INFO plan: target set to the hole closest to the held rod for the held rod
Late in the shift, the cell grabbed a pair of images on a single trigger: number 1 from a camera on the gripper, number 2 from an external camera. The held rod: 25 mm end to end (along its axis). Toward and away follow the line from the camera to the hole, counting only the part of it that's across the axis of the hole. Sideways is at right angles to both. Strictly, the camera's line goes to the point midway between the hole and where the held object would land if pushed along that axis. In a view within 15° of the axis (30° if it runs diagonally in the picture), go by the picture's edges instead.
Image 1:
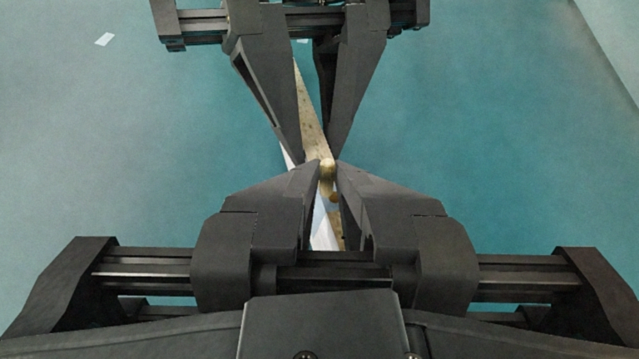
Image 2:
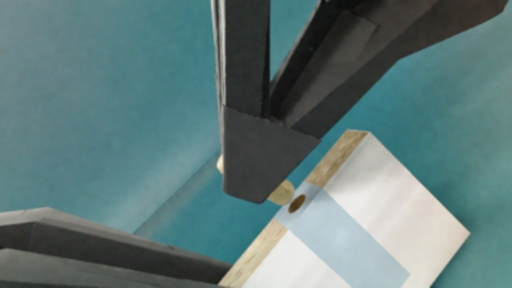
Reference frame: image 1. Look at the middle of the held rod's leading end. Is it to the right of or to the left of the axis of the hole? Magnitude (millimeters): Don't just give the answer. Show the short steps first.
Leading end at (325, 192), hole at (334, 197)
Gap along the axis ≈ 6.8 mm
Pushed straight in, it lands at (323, 198)
Its miss has a component of 9.6 px to the left
Scale that way ≈ 1.71 px/mm
Offset = 9.6 / 1.71 = 5.6 mm
So: Left, 5.6 mm

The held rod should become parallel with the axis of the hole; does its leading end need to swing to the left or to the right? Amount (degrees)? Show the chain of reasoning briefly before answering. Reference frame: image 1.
Leading end at (325, 192)
20 mm back along its center line: (327, 169)
If it were straight, that would be at (333, 173)
The difference has a component of 7.0 px to the left
At about 1.94 px/mm, that's 7.0 / 1.94 = 3.6 mm
Its tail end leans asin(3.6 / 20) = 10° that way, so its leading end points to the right
So: Left, 10°

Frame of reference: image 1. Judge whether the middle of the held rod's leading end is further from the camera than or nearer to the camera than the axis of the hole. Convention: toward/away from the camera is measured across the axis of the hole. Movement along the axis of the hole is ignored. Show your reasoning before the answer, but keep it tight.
Image 1: leading end at (325, 192), hole at (334, 197)
Image 2: leading end at (288, 195), hole at (296, 203)
Let g be the gap along the axis, d the offset away from image 1's camera, and s the offset to the right in image 1
s ≈ -5.6 mm
In image 1 it looks 0.2 mm out along the axis: 0.52 g + 0.85 d + 0.02 s = 0.2
In image 2 it looks 3.6 mm out along the axis: 0.92 g + 0.21 d + 0.33 s = 3.6
Solving: g = 6.8 mm, d = -3.8 mm
So: Nearer

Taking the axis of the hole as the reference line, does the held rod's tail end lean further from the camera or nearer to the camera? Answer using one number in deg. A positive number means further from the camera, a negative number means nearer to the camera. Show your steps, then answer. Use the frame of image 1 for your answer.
If it were straight, the held rod would be seen about 32° from end-on
It's seen about 38° from end-on
Its tail end leans 38 - 32 = 6° further from the camera, so its leading end points nearer to the camera
So: 6
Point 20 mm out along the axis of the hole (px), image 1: (342, 179)
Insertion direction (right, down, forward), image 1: [-0.17, 0.53, 0.83]
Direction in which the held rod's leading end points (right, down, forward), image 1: [-0.03, 0.65, 0.76]
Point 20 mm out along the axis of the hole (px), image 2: (253, 165)
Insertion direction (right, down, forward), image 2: [0.72, 0.64, 0.25]
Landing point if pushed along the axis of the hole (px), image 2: (303, 209)
